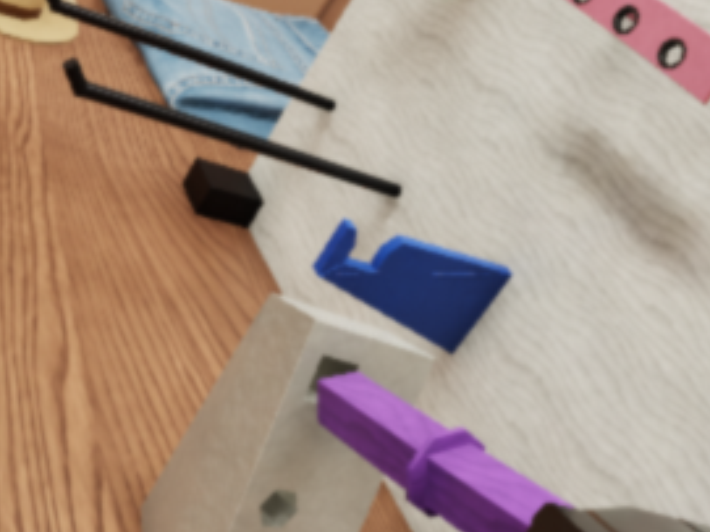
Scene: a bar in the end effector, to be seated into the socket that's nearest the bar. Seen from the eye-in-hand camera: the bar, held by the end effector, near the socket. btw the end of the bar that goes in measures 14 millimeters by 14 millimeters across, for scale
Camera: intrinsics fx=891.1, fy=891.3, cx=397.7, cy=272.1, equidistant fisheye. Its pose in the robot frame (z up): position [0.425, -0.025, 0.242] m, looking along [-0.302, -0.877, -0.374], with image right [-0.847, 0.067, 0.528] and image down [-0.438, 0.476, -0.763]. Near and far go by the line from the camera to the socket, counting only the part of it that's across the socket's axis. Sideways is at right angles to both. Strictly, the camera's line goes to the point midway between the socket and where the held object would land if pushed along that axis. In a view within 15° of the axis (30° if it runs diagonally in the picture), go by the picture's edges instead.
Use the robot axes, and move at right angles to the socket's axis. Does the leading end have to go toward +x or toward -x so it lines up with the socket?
-x
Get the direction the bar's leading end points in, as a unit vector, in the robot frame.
[0.32, -0.85, -0.41]
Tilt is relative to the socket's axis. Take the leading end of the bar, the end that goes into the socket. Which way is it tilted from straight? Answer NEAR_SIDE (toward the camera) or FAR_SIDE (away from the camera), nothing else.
FAR_SIDE
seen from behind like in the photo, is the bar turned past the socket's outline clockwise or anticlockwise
anticlockwise
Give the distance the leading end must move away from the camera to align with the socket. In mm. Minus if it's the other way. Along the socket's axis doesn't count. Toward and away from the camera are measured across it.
2.4
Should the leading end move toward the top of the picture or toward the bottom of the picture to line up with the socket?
Up
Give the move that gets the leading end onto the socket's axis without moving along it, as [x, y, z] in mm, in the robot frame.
[-2.6, -1.9, 1.4]
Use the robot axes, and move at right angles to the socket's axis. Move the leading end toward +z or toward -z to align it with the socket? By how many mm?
+z, 1.4 mm
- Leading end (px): (338, 396)
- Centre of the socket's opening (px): (331, 382)
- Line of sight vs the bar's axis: 37°
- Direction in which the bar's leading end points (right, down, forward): [-0.55, -0.24, 0.80]
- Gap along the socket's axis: 8.9 mm
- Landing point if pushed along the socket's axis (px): (322, 386)
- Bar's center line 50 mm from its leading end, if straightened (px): (443, 468)
